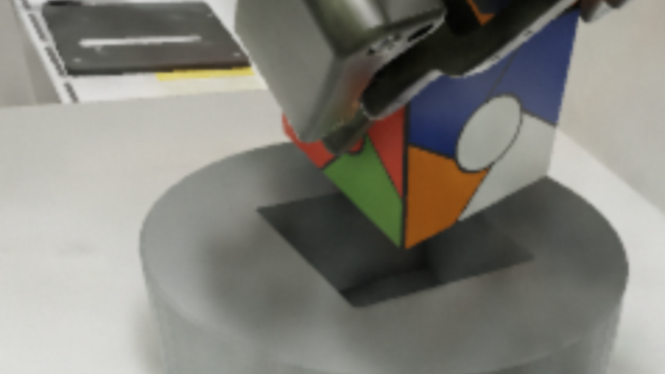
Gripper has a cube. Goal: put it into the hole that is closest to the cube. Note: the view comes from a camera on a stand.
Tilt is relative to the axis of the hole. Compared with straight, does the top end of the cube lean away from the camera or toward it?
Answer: toward
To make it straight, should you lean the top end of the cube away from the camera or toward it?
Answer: away
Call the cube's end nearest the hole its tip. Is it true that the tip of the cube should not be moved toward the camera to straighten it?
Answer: No
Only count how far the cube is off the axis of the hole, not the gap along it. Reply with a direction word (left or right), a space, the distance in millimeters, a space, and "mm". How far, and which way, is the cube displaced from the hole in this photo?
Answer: right 6.2 mm
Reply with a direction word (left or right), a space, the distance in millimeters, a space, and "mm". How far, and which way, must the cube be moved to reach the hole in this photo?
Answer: left 6.2 mm
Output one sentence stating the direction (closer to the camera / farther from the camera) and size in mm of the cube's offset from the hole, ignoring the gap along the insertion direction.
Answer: The cube is 28.3 mm farther from the camera.
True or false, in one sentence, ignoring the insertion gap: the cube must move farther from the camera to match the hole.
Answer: False, it must not move farther from the camera.
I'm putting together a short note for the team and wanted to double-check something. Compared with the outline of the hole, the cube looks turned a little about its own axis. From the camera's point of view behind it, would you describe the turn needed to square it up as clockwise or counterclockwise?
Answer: Clockwise
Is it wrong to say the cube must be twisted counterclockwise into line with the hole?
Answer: Yes
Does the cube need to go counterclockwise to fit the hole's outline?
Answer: No
